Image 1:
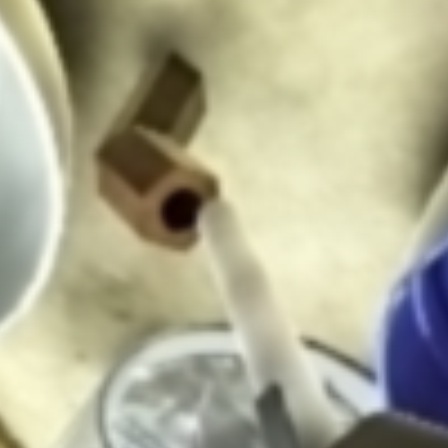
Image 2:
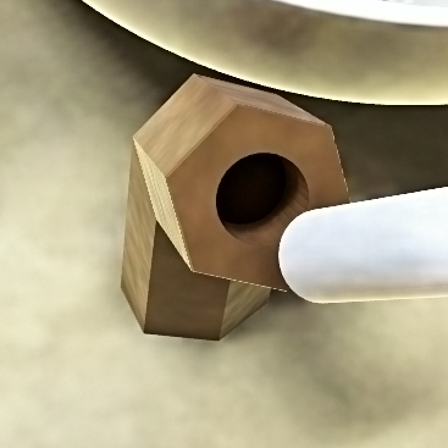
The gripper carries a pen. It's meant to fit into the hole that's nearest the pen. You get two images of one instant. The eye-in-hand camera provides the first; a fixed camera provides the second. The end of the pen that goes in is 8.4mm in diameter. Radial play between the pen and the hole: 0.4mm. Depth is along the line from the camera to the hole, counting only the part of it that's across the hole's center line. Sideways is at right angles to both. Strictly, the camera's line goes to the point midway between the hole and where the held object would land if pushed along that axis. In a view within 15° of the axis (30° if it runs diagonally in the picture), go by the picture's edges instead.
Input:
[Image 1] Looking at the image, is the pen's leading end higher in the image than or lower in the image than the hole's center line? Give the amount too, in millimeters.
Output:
3.4 mm higher
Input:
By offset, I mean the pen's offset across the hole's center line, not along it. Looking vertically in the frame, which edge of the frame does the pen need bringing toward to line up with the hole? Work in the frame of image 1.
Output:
The bottom edge
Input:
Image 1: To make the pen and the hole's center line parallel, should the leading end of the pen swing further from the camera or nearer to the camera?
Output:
nearer
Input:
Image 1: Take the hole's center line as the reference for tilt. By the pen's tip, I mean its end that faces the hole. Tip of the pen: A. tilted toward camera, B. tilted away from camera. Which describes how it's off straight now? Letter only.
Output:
B
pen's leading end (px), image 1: (218, 219)
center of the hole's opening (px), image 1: (181, 210)
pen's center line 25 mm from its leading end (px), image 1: (234, 259)
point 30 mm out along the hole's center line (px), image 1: (246, 269)
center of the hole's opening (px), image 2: (262, 199)
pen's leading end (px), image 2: (318, 256)
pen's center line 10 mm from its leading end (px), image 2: (370, 250)
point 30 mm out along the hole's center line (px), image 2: (337, 269)
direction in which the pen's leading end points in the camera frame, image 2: [-0.45, 0.10, 0.89]
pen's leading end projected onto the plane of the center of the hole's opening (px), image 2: (286, 225)
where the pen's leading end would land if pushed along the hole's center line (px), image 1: (190, 194)
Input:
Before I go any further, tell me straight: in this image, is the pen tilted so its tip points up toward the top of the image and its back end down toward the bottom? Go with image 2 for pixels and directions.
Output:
No
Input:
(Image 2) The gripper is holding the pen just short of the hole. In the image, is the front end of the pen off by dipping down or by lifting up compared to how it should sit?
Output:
down
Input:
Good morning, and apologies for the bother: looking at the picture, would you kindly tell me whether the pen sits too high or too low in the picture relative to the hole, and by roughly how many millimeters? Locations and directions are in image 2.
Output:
Too low, by 2.7 mm
